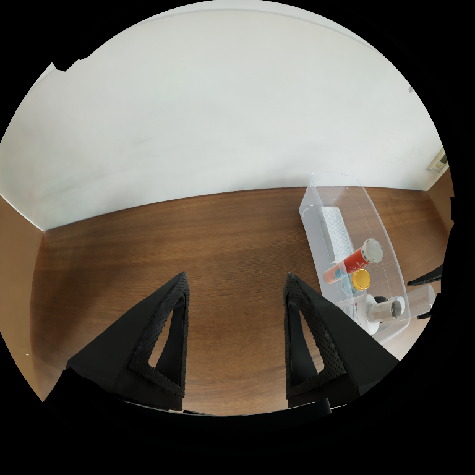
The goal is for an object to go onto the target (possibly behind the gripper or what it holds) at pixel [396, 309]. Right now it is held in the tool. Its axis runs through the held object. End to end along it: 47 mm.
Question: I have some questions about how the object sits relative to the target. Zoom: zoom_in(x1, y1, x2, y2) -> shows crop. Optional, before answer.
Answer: zoom_in(350, 260, 450, 360)
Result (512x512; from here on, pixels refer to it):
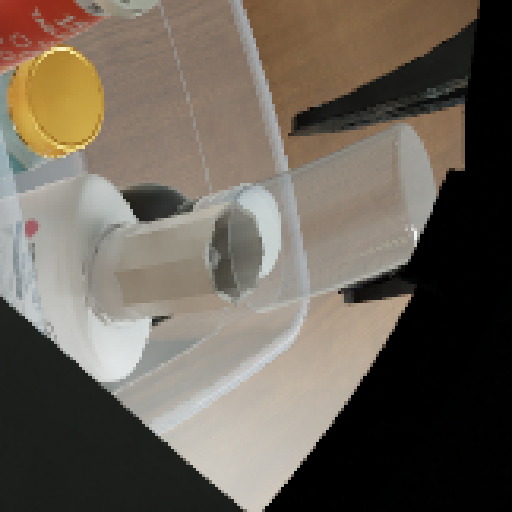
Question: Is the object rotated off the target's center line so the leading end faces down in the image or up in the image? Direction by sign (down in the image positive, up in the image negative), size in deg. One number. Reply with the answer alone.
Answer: 5
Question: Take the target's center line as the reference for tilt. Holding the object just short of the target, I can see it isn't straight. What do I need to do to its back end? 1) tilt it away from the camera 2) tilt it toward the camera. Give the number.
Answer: 2
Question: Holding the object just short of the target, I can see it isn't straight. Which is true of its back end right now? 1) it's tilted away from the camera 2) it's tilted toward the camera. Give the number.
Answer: 1
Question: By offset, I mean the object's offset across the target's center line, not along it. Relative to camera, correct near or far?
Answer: Near
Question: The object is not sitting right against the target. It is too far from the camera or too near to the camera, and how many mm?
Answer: Too far from the camera, by 2.4 mm.
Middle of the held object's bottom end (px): [257, 249]
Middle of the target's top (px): [235, 253]
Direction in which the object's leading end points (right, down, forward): [-0.21, 0.50, 0.84]
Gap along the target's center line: 5.7 mm
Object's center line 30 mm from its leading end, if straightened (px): [351, 226]
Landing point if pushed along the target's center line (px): [241, 252]
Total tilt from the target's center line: 12 deg
